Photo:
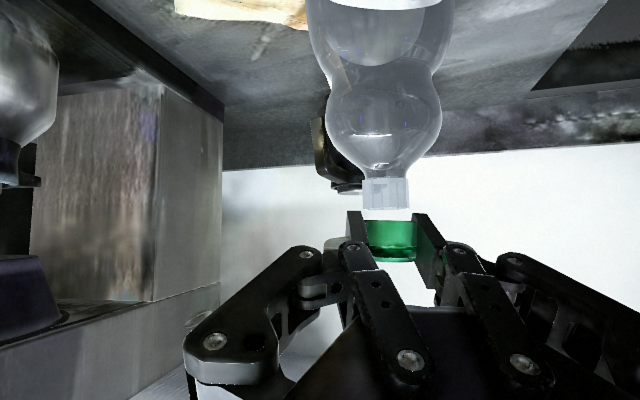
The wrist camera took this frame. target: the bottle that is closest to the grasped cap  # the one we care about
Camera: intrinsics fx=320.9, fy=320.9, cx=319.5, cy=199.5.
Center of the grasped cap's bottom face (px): (386, 220)
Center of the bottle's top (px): (386, 209)
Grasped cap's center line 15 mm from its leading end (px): (386, 249)
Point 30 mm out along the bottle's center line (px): (387, 264)
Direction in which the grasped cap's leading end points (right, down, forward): [0.02, -1.00, 0.08]
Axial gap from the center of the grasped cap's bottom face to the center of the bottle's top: 0.006 m
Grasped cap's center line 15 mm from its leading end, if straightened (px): (387, 249)
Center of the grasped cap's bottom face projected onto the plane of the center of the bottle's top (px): (386, 208)
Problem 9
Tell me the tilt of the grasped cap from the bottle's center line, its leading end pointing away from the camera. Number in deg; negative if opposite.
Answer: 0
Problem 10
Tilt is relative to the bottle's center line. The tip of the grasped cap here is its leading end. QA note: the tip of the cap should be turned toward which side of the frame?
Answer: Left
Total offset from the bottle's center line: 0.008 m
